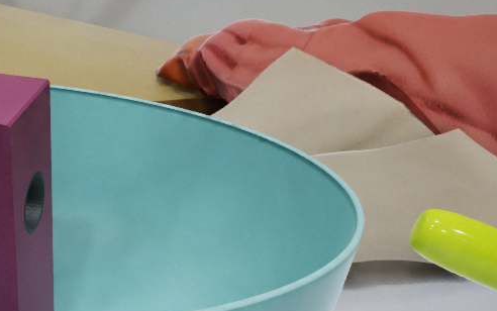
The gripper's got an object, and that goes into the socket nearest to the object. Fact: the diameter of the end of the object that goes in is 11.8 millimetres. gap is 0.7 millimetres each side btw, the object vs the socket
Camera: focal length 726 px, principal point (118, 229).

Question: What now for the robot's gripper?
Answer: Swing the object's back end 15° up in the image and 2° closer to the camera, pivoting on its leading end. Move the object 7.0 mm down in the image and 6.7 mm farther from the camera. Then push it straight in.

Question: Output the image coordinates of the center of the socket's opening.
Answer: (34, 202)

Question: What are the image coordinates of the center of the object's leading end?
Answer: (417, 226)

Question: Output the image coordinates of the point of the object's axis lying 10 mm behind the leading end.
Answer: (463, 246)

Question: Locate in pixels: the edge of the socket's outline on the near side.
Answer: (26, 202)

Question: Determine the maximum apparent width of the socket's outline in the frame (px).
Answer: 55 px

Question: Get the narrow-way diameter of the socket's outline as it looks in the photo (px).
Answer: 16 px

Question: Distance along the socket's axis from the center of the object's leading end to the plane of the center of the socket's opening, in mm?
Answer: 84.7 mm

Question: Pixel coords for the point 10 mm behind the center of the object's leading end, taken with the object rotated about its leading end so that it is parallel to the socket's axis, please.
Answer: (467, 233)

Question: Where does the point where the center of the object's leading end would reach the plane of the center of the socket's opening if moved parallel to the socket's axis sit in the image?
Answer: (30, 171)
